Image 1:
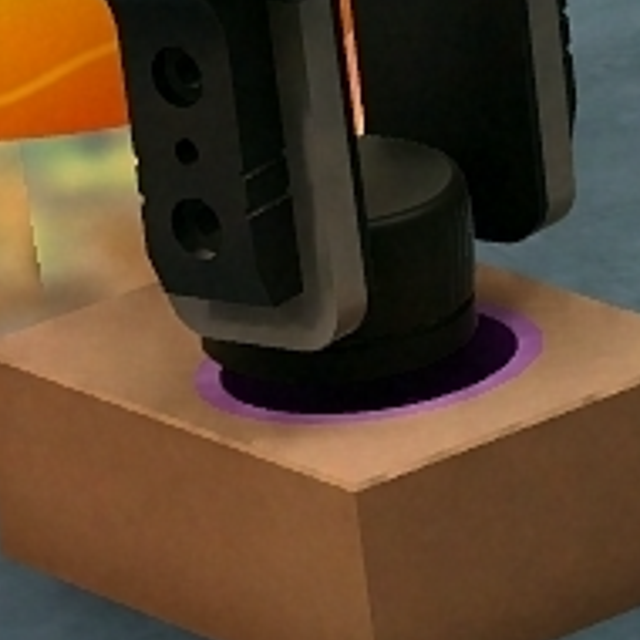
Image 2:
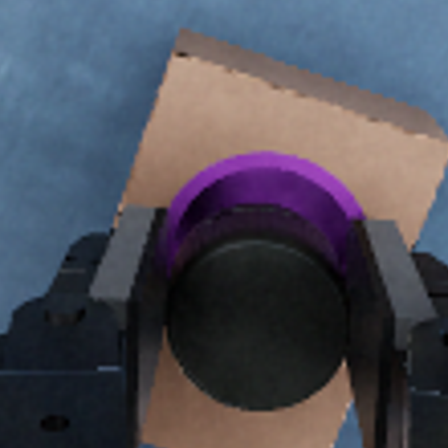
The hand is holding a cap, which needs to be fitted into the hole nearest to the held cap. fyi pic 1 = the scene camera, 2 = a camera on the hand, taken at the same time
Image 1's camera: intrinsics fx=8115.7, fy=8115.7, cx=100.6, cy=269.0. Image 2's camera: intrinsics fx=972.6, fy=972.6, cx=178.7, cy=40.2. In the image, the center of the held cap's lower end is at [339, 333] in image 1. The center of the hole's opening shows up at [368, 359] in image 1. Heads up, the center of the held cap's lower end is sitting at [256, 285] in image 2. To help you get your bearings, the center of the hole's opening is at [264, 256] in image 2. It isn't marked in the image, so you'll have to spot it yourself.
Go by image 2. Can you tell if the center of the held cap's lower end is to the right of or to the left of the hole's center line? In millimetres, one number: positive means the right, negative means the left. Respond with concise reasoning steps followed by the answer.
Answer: Leading end at [256, 285], hole at [264, 256]
Gap along the axis ≈ 1.9 mm
Pushed straight in, it lands at [255, 280]
Its miss has a component of 10.2 px to the left
Scale that way ≈ 5.9 px/mm
Offset = 10.2 / 5.9 = 1.7 mm
=> -1.7

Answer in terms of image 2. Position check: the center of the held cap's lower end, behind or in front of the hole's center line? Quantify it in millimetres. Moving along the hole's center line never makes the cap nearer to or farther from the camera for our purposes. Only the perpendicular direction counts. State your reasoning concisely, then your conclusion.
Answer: Image 2: leading end at [256, 285], hole at [264, 256]
Image 1: leading end at [339, 333], hole at [368, 359]
Let g be the gap along the axis, d the offset away from image 2's camera, and s the offset to the right in image 2
s ≈ -1.7 mm
In image 2 it looks 4.7 mm out along the axis: 0.38 g + 0.92 d + 0.01 s = 4.7
In image 1 it looks 3.1 mm out along the axis: 0.94 g + 0.18 d - 0.28 s = 3.1
Solving: g = 2.0 mm, d = 4.3 mm
=> behind, 4.3 mm

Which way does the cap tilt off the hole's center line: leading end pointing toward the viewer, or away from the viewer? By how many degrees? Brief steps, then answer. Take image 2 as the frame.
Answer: If it were straight, the cap would be seen about 24° from end-on
It's seen about 21° from end-on
Its tail end leans 24 - 21 = 3° toward the viewer, so its leading end points away from the viewer
=> away, 3°
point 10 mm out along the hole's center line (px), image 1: [356, 269]
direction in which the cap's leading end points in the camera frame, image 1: [0.09, 0.93, 0.36]
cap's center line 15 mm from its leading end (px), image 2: [258, 321]
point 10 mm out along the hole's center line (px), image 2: [266, 280]
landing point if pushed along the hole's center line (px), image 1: [341, 350]
